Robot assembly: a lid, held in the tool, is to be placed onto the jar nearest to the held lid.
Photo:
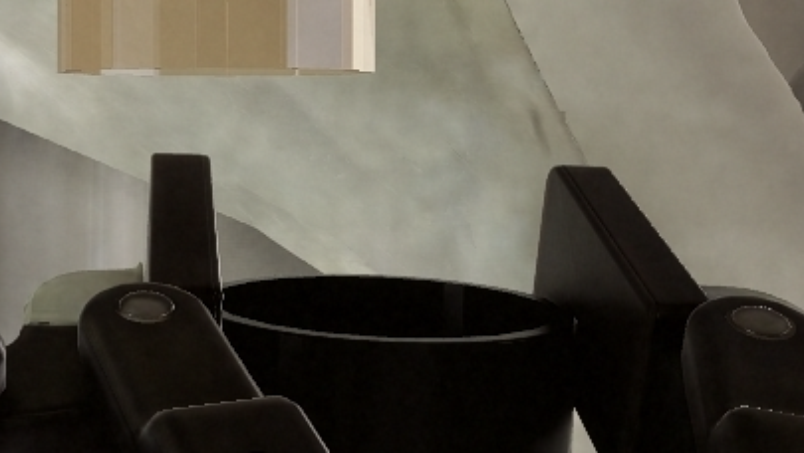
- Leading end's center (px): [380, 303]
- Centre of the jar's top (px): [212, 74]
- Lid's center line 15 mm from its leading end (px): [377, 431]
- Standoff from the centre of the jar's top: 26.5 mm
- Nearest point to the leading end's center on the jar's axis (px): [210, 295]
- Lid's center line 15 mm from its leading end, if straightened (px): [379, 432]
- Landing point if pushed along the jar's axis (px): [383, 75]
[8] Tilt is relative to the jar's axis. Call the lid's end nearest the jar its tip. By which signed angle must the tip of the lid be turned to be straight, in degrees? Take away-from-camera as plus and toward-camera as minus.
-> +2°
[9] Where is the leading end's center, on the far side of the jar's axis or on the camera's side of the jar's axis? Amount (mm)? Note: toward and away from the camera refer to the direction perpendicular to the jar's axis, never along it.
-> Can't tell exactly from this view: somewhere between 16.0 mm to the camera's side and 0.0 mm. I'd look again from closer, or from another side.
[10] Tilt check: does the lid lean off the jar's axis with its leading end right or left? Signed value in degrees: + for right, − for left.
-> 1
